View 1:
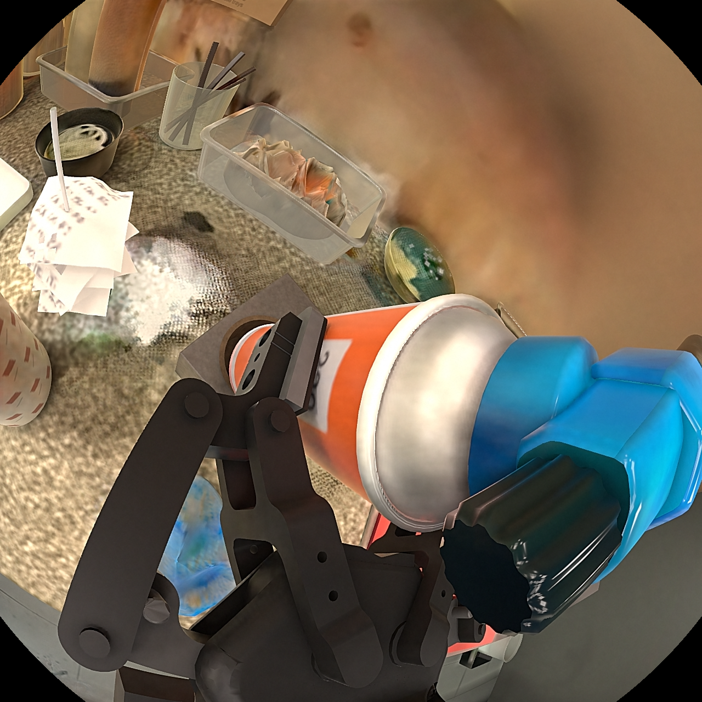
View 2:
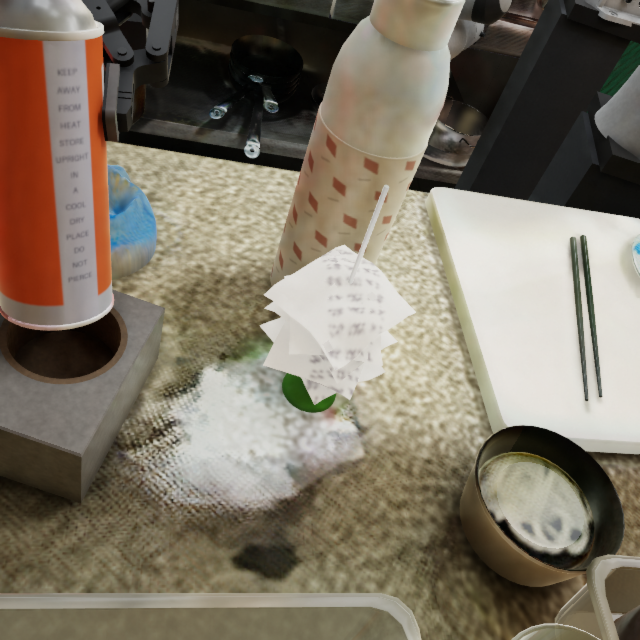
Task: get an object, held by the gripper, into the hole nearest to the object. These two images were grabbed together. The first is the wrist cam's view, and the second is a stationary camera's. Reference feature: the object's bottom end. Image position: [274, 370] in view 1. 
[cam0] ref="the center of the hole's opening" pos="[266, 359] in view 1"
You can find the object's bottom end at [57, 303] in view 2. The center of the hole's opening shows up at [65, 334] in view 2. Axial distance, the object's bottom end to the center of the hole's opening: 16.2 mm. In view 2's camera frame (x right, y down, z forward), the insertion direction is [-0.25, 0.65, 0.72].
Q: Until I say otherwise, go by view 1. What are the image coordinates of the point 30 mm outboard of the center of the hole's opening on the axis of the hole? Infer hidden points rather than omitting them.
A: [281, 348]
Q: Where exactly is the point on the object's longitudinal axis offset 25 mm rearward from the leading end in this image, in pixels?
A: [285, 373]
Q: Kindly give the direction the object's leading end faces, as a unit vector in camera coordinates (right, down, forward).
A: [-0.53, -0.03, 0.85]
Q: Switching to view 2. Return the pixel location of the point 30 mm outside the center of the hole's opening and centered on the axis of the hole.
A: [64, 302]
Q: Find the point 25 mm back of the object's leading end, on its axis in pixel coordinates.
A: [54, 266]
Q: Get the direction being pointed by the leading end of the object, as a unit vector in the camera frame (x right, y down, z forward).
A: [-0.11, 0.86, 0.50]
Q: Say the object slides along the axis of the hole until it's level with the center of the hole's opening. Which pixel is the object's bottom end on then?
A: [58, 320]
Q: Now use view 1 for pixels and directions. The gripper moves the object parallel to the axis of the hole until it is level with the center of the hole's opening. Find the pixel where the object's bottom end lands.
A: [266, 375]
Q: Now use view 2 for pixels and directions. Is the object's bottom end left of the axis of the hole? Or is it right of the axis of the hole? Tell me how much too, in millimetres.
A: 3.7 mm left
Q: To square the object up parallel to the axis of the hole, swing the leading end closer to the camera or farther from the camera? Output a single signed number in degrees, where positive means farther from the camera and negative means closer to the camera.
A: 19
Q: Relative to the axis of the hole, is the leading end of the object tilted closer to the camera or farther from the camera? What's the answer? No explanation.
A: closer
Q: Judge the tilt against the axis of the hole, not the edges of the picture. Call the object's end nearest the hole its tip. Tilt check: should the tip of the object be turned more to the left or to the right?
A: left
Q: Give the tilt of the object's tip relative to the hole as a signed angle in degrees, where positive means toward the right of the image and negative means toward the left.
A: +3°
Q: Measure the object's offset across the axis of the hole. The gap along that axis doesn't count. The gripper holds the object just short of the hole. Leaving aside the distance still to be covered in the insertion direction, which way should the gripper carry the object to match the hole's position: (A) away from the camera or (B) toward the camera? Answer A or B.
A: B
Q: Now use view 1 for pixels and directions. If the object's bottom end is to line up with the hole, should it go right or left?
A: left
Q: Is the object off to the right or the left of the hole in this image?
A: The right
